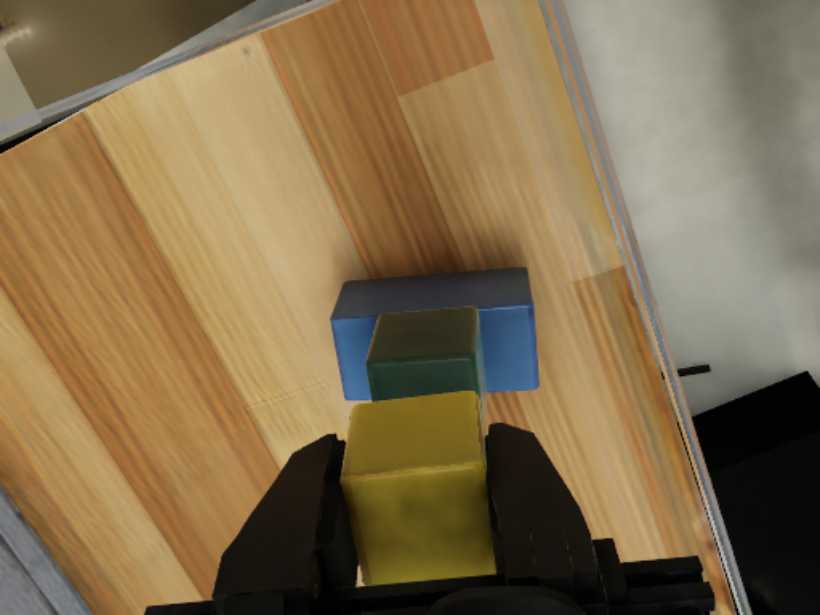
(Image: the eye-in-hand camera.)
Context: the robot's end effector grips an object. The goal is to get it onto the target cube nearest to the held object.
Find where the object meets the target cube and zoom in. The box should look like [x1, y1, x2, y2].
[190, 220, 510, 540]
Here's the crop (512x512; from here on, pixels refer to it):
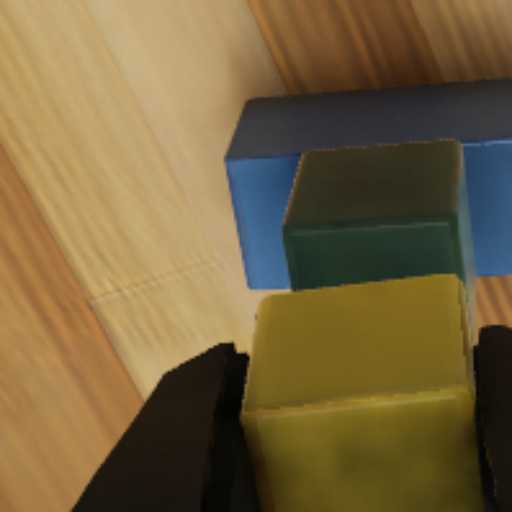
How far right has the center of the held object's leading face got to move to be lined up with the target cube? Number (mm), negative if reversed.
-0.4
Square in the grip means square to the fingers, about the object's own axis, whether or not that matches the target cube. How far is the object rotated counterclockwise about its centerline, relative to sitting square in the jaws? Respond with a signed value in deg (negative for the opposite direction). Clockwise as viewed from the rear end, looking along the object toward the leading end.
0.6
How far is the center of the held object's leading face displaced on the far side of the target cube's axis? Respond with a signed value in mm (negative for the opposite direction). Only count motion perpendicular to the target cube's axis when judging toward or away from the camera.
-3.6
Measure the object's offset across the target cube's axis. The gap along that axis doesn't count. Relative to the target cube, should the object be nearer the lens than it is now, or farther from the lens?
Farther
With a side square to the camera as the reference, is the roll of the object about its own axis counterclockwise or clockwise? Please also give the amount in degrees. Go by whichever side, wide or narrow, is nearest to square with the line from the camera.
8.7° counterclockwise
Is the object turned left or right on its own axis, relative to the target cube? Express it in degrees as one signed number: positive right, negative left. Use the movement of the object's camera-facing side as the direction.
-1.0
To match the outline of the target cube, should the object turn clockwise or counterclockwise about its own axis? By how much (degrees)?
1.0° clockwise
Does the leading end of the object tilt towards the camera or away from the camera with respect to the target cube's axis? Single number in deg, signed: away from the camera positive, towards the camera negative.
1.2
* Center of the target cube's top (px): (378, 302)
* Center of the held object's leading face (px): (373, 367)
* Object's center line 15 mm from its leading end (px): (372, 429)
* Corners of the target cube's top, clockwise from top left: (278, 228), (457, 215), (475, 372), (305, 382)
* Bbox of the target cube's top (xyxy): [278, 215, 475, 382]
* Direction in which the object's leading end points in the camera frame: [0.02, -0.41, 0.91]
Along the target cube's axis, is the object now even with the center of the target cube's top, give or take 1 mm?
No
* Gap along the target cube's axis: 23.7 mm
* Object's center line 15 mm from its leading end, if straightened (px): (365, 430)
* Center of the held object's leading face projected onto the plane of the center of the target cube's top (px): (383, 284)
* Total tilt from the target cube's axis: 3.8°
